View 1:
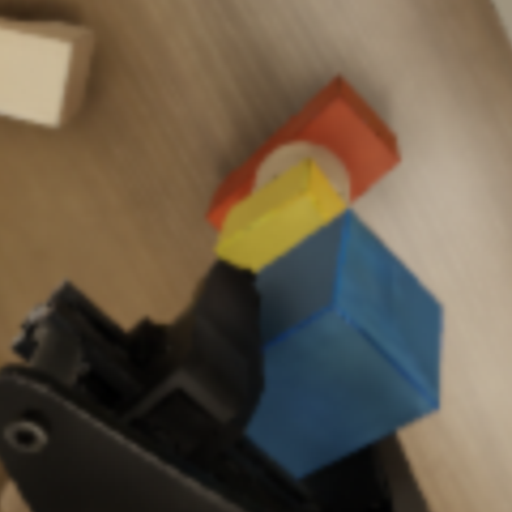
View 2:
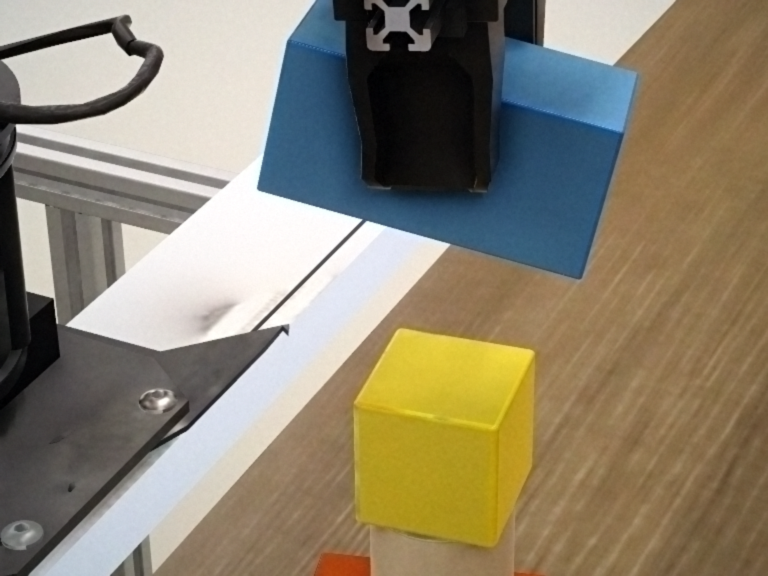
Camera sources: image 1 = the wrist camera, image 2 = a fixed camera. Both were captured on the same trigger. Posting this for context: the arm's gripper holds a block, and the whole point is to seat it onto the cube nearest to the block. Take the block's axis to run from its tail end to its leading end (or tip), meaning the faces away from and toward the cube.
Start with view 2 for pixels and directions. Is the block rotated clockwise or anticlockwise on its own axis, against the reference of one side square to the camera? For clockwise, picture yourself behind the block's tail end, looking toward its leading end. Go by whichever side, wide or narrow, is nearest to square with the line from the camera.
Clockwise

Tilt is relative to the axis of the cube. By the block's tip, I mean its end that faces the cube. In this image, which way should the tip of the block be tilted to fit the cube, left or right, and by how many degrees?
Right, 12.3 degrees

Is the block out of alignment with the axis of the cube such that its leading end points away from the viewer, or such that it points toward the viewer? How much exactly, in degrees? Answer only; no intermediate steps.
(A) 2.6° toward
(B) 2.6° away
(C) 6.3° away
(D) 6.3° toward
A

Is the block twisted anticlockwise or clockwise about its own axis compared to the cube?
Anticlockwise

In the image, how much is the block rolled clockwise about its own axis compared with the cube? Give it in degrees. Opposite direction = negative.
-5.8
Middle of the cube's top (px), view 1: [291, 264]
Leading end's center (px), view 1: [286, 328]
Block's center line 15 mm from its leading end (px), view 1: [275, 375]
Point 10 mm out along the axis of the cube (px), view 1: [289, 280]
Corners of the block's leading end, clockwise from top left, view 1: [145, 345], [349, 205], [444, 305], [236, 424]
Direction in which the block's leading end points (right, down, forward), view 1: [0.24, -0.53, 0.81]
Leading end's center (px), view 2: [432, 202]
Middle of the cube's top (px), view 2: [446, 375]
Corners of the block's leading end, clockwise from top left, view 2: [294, 128], [599, 213], [581, 282], [255, 190]
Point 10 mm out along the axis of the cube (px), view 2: [446, 332]
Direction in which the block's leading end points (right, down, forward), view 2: [-0.20, 0.86, 0.48]
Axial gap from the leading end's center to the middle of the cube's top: 39.2 mm
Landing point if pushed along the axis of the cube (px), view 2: [432, 377]
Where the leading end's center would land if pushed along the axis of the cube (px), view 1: [296, 255]

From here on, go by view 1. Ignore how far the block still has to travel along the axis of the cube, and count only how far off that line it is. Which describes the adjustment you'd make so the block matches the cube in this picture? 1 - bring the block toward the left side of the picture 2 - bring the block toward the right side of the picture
1

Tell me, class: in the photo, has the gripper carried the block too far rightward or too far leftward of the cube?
It has carried it too far rightward.
